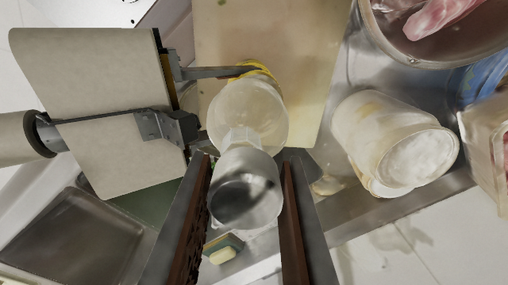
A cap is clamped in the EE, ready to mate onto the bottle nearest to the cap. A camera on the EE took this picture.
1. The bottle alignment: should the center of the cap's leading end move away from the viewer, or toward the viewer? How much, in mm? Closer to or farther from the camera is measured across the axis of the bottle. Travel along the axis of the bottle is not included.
3.4 mm away
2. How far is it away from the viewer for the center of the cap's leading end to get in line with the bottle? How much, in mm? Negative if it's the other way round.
3.4
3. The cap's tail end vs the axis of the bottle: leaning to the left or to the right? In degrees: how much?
1 degree left
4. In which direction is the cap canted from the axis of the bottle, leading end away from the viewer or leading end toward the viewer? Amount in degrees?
1 degree away
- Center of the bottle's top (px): (241, 158)
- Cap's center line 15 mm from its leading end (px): (245, 198)
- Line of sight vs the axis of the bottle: 35 degrees
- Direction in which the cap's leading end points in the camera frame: [-0.01, -0.50, 0.87]
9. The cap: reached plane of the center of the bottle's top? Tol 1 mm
No
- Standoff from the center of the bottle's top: 18.0 mm
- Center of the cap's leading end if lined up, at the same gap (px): (240, 179)
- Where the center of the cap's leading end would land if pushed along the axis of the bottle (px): (246, 153)
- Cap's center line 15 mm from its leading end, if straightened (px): (246, 198)
